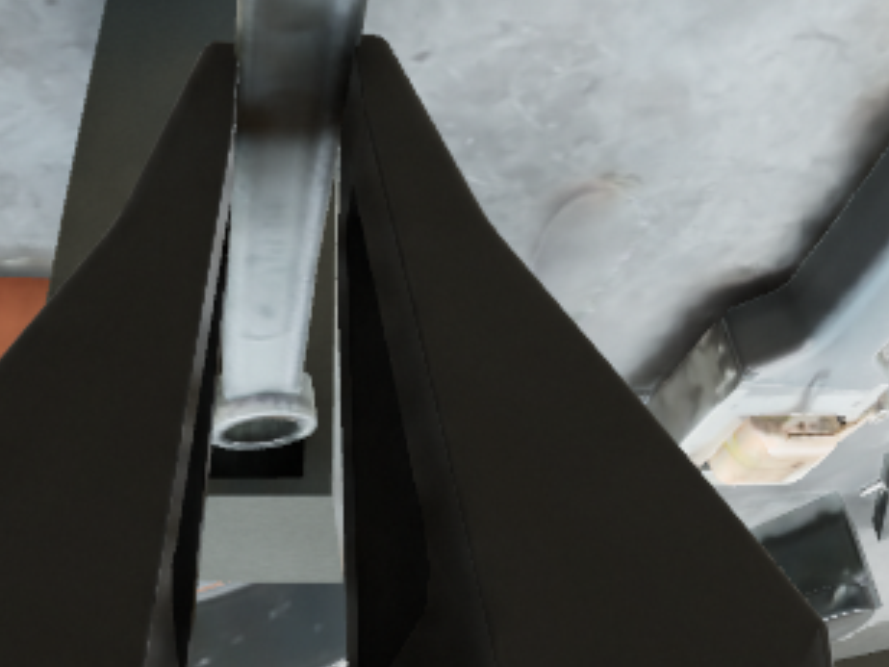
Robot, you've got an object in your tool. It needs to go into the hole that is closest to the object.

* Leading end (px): (256, 426)
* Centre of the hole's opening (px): (246, 451)
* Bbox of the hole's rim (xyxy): [186, 425, 305, 478]
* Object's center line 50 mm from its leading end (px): (270, 314)
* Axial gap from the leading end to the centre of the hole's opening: 4 mm
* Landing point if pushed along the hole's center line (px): (259, 437)

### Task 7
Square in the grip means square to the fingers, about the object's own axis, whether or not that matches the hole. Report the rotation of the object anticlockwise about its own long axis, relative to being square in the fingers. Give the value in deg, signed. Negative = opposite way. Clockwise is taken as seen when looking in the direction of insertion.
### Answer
8

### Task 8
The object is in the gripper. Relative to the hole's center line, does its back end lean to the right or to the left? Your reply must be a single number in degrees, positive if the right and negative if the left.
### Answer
6

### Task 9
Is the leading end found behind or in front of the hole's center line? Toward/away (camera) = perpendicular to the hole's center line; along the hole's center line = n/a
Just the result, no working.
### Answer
Behind

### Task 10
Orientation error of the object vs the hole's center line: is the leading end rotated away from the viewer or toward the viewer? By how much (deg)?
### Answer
Away, 12 deg

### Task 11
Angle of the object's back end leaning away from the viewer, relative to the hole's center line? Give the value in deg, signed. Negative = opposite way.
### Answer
-12

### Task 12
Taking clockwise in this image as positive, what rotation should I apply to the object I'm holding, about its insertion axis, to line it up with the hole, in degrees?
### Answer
+9°

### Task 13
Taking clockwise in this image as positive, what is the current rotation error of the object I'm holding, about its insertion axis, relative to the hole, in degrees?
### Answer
-9°
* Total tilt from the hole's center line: 13 deg
